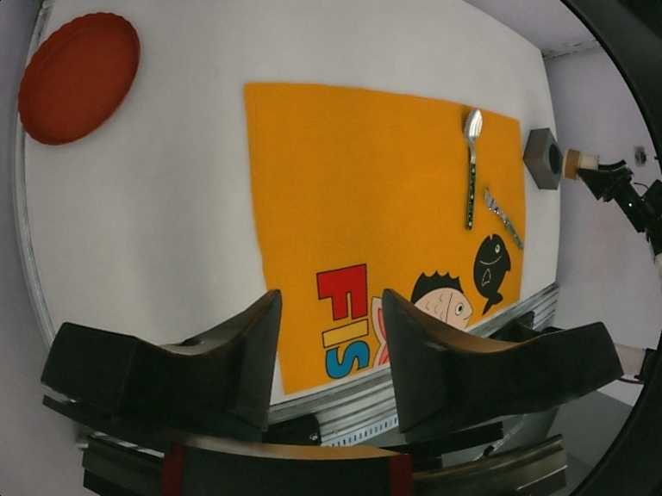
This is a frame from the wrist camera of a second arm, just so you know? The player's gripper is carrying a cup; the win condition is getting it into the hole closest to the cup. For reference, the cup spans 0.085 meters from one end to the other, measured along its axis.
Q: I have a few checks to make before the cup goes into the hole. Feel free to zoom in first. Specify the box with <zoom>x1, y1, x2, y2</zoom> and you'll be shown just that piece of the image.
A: <zoom>520, 110, 620, 210</zoom>
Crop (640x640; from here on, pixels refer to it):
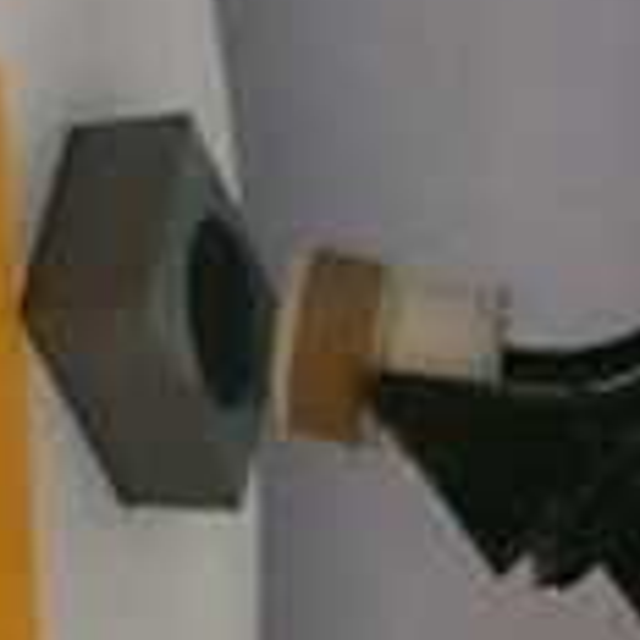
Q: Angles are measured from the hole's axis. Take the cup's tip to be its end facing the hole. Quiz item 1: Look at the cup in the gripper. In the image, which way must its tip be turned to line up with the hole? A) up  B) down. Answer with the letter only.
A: B
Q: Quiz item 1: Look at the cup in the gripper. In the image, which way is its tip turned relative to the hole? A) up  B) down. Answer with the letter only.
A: A
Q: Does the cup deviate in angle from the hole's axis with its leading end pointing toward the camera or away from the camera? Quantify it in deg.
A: 12 degrees toward
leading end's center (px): x=285, y=331
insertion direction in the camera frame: [-0.39, -0.15, 0.91]
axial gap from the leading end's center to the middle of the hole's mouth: 23 mm
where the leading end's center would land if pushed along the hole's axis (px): x=231, y=333
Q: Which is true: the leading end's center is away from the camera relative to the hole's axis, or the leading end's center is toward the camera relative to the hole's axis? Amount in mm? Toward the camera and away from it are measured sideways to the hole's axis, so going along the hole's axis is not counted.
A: Unclear from this view: somewhere between 3 mm toward and 22 mm away. I'd look again from closer, or from another side.
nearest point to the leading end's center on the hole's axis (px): x=278, y=310
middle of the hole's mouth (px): x=223, y=312
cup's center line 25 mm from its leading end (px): x=347, y=349
